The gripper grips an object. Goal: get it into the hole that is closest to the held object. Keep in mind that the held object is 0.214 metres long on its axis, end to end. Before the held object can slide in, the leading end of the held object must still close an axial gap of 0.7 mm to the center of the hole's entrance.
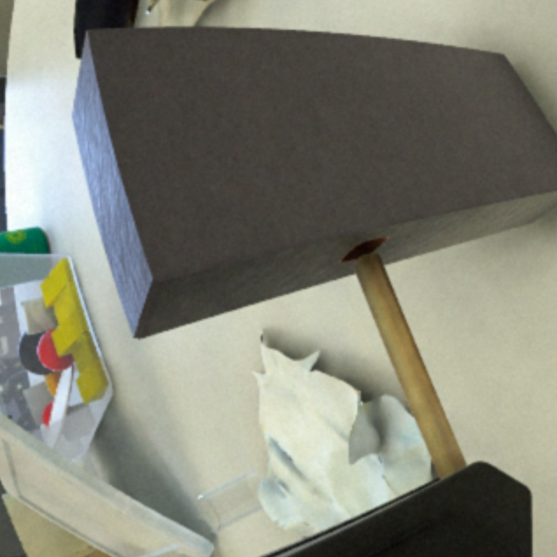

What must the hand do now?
Tilt the object's back end 5° to the right and 9° further from the camera, pivoting on its leading end. Shift the object 4 mm nearer to the camera. Then push it straight in.

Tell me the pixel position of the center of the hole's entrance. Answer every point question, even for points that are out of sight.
(364, 249)

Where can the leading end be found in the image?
(365, 259)

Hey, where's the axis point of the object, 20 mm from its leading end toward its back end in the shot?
(407, 362)

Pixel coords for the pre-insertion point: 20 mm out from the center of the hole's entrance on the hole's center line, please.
(417, 354)

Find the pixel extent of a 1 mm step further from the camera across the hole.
1.5

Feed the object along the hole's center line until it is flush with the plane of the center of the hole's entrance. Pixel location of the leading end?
(364, 255)

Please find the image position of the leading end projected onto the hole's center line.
(366, 253)

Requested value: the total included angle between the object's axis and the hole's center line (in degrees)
10°
